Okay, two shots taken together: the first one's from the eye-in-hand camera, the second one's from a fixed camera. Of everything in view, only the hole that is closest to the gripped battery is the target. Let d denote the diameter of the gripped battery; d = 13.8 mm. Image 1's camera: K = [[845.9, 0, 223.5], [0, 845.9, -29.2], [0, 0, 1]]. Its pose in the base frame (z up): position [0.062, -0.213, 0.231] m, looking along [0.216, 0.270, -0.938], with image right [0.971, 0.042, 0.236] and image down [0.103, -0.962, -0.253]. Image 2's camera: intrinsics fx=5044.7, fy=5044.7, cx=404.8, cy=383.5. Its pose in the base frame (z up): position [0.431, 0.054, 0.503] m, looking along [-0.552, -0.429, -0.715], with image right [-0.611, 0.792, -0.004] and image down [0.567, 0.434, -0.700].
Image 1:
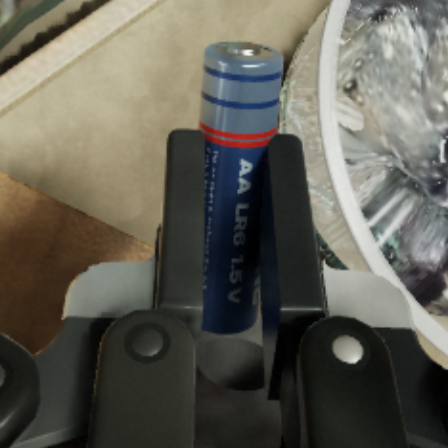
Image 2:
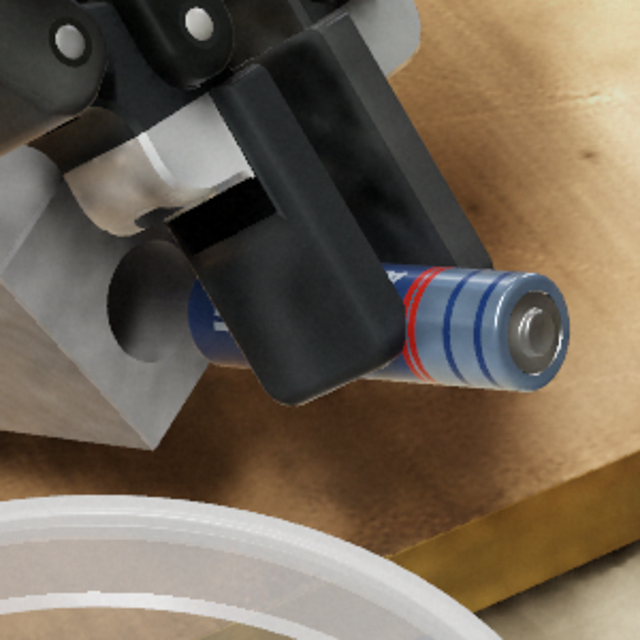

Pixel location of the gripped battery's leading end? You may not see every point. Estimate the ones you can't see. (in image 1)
[221, 313]
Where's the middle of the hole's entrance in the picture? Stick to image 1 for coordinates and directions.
[237, 362]
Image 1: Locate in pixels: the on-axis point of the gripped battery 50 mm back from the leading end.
[244, 46]
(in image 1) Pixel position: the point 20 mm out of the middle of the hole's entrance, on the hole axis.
[253, 261]
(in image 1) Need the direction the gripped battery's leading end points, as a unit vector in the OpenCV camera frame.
[-0.08, 0.98, 0.17]
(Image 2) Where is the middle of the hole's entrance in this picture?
[153, 301]
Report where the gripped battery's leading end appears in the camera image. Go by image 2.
[223, 309]
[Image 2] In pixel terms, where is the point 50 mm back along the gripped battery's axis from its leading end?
[539, 333]
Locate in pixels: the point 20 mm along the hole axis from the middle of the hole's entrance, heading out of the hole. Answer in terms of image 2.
[266, 313]
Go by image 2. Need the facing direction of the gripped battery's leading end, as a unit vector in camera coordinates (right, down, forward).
[-0.75, -0.06, 0.66]
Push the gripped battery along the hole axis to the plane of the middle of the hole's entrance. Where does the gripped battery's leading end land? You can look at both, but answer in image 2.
[180, 305]
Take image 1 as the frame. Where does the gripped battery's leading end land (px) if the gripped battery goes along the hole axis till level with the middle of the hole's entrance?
[215, 352]
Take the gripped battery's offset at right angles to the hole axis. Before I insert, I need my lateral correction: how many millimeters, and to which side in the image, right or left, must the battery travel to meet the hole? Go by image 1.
4.3 mm, right
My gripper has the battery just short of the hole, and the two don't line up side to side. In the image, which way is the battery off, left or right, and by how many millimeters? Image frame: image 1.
Left, 4.3 mm
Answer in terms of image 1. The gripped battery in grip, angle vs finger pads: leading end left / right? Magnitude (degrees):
0°
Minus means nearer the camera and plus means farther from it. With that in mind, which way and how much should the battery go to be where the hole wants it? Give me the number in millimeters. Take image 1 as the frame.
-1.8 mm
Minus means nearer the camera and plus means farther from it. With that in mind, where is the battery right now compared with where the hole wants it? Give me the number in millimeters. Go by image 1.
+1.8 mm
